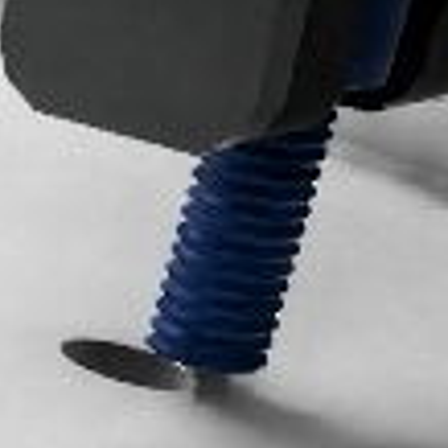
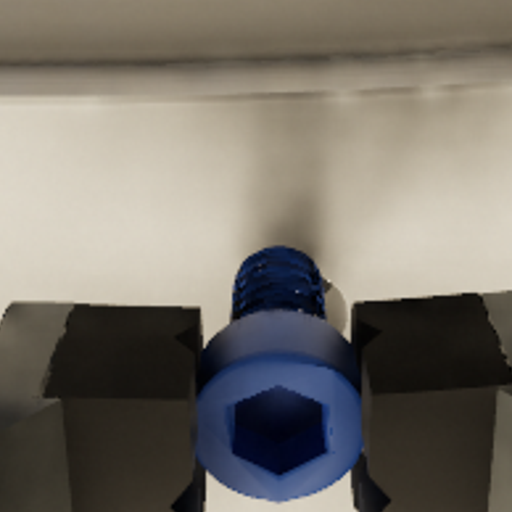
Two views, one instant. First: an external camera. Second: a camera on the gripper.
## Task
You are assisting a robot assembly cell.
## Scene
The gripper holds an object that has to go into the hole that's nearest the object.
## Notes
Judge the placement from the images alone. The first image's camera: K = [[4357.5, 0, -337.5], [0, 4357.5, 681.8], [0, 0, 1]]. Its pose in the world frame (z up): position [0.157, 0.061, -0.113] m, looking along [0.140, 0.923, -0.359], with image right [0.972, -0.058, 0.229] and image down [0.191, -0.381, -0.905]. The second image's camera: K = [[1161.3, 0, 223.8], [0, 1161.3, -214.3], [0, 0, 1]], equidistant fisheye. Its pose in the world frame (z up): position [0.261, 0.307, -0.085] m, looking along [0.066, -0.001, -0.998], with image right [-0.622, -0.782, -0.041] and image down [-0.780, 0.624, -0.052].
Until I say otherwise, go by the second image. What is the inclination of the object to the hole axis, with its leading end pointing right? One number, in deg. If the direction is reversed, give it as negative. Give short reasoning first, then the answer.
Leading end at [278, 284]
20 mm back along its center line: [278, 379]
If it were straight, that would be at [278, 376]
The difference has a component of 0.5 px left
At about 13.06 px/mm, that's 0.5 / 13.06 = 0.0 mm
Its tail end leans asin(0.0 / 20) = 0° that way
Answer: 0

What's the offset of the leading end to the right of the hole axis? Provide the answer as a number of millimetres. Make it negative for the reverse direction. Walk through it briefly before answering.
Leading end at [278, 284], hole at [299, 316]
Gap along the axis ≈ 1.8 mm
Pushed straight in, it lands at [278, 277]
Its miss has a component of 20.2 px left
Scale that way ≈ 10.56 px/mm
Offset = 20.2 / 10.56 = 1.9 mm
Answer: -1.9

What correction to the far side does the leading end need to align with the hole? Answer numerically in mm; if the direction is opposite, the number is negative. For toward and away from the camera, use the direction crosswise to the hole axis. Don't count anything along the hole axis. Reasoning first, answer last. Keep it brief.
The second image: leading end at [278, 284], hole at [299, 316]
The first image: leading end at [204, 355], hole at [128, 363]
Let g be the gap along the axis, d the offset away from the second image's camera, and s the offset to the right in the second image
s ≈ -1.9 mm
In the second image it looks -3.2 mm out along the axis: 0.39 g + 0.92 d + 0.02 s = -3.2
In the first image it looks 1.8 mm out along the axis: 0.96 g + 0.1 d - 0.25 s = 1.8
Solving: g = 1.8 mm, d = -4.2 mm
Answer: 4.2

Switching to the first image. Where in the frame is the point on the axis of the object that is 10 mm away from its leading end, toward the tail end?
[245, 212]

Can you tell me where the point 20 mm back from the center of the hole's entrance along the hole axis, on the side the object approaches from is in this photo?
[211, 74]

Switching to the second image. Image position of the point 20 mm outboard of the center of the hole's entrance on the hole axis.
[304, 411]

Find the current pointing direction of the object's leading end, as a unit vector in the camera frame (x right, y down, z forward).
[0.04, 0.04, 1.00]

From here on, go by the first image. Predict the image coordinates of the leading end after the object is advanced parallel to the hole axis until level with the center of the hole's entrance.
[197, 381]
